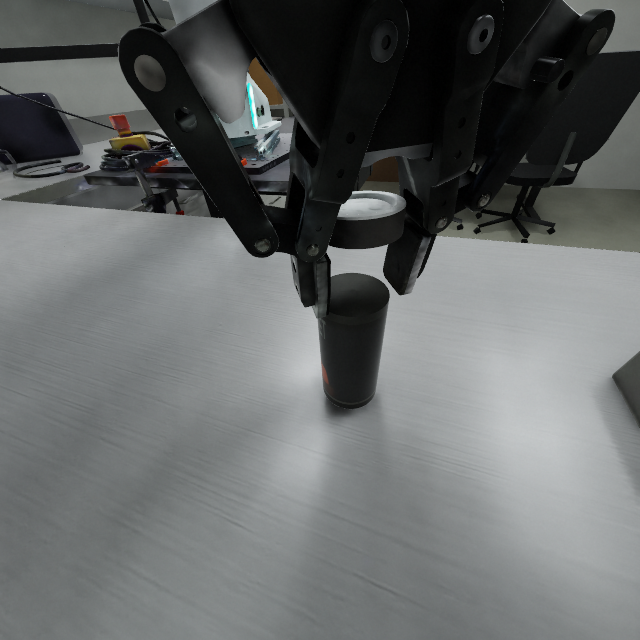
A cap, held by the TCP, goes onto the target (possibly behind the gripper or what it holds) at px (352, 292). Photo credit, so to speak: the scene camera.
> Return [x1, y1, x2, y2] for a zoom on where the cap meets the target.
[250, 160, 430, 340]
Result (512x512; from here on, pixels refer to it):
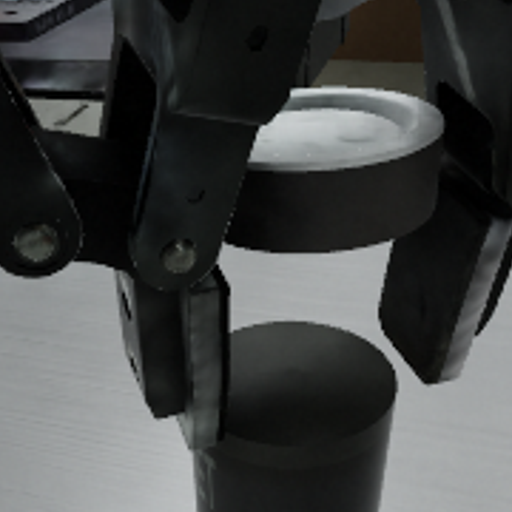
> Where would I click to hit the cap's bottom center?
[309, 202]
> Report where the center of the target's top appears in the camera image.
[290, 377]
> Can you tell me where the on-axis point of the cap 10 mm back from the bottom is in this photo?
[310, 140]
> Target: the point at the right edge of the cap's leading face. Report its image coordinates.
[434, 198]
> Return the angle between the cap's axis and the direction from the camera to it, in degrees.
69.2°
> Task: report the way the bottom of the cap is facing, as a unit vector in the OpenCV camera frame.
[0.08, 0.78, 0.63]
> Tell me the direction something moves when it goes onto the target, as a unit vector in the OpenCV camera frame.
[0.05, 0.74, 0.67]
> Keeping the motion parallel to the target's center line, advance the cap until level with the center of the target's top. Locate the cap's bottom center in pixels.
[302, 364]
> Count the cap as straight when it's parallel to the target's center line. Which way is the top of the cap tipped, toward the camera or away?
away
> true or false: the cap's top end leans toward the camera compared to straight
false
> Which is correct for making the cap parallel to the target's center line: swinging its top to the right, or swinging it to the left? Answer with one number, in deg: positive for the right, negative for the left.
1.9
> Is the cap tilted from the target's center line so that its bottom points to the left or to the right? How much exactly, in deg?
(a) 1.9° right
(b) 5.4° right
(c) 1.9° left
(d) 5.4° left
a
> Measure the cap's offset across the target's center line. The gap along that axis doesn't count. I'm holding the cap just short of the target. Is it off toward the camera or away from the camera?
It's off away from the camera.
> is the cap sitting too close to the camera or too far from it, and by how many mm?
too far from the camera, 4.2 mm
